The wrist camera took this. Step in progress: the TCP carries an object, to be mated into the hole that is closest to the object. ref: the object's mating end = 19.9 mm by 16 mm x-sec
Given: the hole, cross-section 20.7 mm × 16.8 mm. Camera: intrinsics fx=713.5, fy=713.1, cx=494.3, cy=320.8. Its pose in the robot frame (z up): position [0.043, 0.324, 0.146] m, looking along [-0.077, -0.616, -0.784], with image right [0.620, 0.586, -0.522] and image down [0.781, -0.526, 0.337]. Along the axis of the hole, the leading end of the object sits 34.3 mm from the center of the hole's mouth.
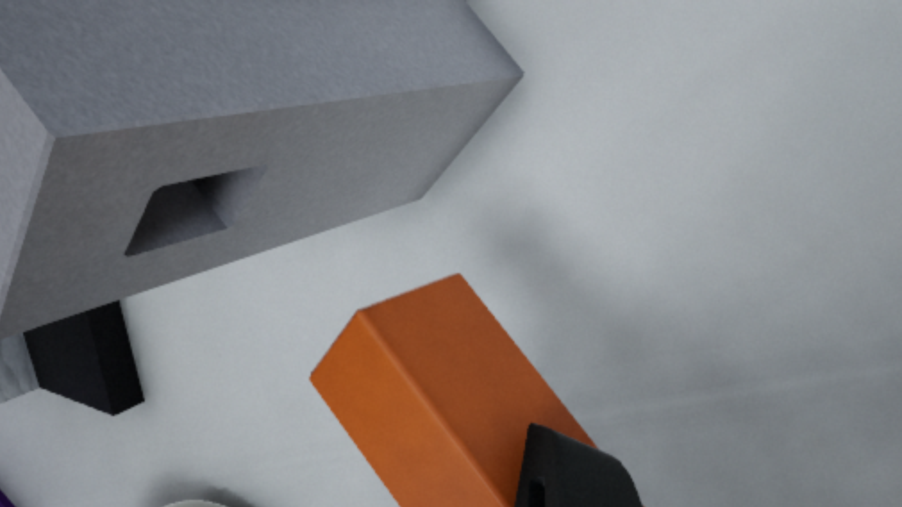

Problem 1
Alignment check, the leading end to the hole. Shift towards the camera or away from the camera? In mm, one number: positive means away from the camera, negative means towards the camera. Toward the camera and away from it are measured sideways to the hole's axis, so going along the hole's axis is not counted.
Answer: 16
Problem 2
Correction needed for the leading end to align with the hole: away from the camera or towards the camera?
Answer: Away
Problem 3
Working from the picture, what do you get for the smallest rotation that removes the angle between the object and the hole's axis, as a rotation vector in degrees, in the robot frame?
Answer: [0, 5, -3]
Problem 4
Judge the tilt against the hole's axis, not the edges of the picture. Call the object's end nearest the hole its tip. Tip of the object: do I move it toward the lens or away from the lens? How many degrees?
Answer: Toward the lens, 5°
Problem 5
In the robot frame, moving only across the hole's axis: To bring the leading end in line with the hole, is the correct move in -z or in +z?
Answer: -z
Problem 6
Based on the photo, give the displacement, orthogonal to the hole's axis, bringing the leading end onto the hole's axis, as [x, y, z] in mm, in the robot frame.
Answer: [0.0, -19.5, -2.4]
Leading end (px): [384, 321]
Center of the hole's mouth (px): [198, 209]
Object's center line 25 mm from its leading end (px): [499, 474]
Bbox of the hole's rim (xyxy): [122, 163, 270, 258]
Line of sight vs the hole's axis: 65 degrees
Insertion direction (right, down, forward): [-0.62, -0.78, 0.08]
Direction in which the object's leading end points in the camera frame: [-0.61, -0.77, 0.17]
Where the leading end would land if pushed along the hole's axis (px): [230, 124]
